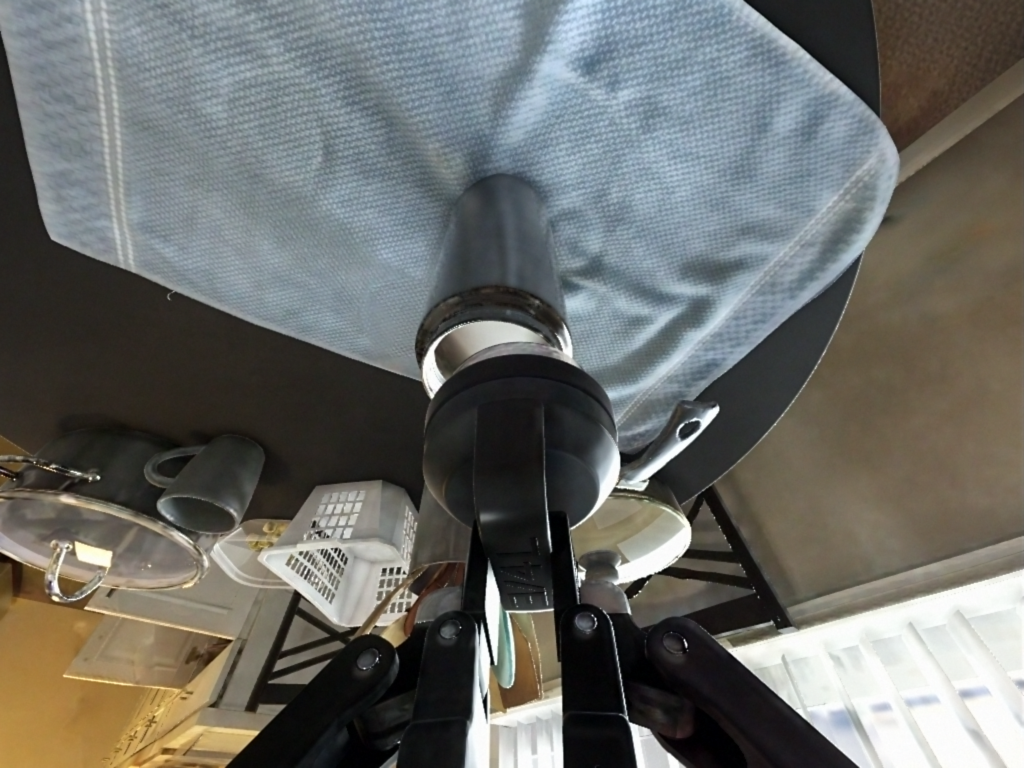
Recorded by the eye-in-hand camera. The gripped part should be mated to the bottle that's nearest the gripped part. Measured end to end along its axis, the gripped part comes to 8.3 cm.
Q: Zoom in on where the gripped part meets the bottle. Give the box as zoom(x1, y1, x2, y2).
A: zoom(360, 180, 850, 670)
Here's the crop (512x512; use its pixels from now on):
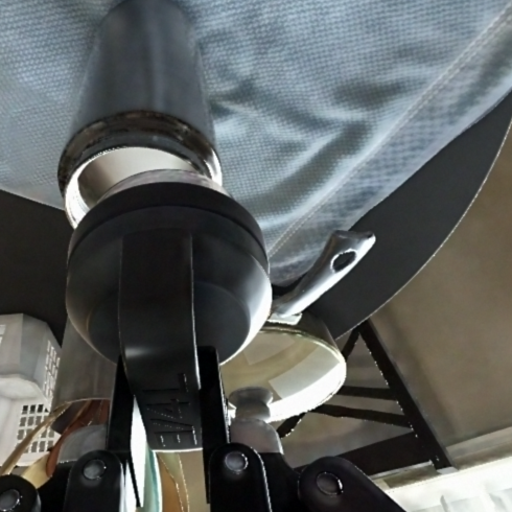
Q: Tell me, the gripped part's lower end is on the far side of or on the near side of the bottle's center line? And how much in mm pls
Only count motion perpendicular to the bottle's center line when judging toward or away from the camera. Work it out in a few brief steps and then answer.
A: Leading end at (166, 234), bottle at (139, 208)
Gap along the axis ≈ 24.3 mm
Pushed straight in, it lands at (165, 198)
Its miss has a component of 9.9 px to the near side
Scale that way ≈ 1.56 px/mm
Offset = 9.9 / 1.56 = 6.3 mm
Answer: near side, 6.3 mm
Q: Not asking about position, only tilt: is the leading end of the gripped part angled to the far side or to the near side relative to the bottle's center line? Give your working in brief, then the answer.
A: Leading end at (166, 234)
50 mm back along its center line: (168, 326)
If it were straight, that would be at (169, 333)
The difference has a component of 6.7 px to the near side
At about 1.62 px/mm, that's 6.7 / 1.62 = 4.1 mm
Its tail end leans asin(4.1 / 50) = 5° that way, so its leading end points to the far side
Answer: far side
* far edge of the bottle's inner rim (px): (140, 257)
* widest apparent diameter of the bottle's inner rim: 143 px
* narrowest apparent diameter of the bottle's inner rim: 107 px
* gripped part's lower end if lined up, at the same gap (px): (137, 244)
